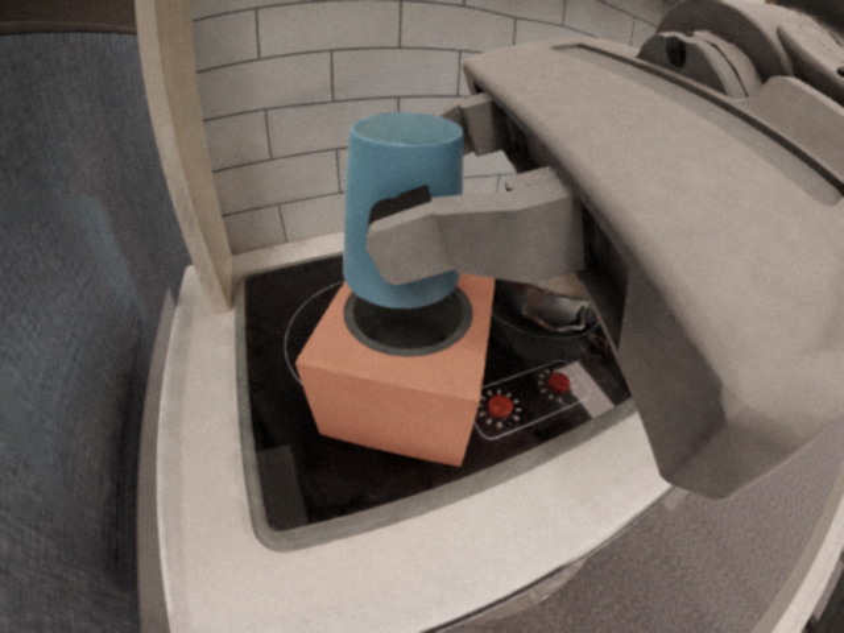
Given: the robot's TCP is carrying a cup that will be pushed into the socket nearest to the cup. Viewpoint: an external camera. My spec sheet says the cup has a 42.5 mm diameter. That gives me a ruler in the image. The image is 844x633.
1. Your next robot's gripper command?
Swing the cup's tail end 5° farther from the camera, pivoting on its lower end. Move the cup 2.5 mm right. Then slide it straight in.
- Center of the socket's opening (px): [408, 308]
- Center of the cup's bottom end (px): [401, 267]
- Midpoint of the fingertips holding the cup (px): [375, 201]
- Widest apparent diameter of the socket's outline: 110 px
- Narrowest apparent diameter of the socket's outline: 73 px
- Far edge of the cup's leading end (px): [402, 234]
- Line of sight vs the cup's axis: 51°
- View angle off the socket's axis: 49°
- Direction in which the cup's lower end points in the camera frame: [-0.06, 0.68, 0.73]
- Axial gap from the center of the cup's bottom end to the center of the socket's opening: 19.8 mm
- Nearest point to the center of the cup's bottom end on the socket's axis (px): [408, 266]
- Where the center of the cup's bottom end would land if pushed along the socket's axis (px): [401, 308]
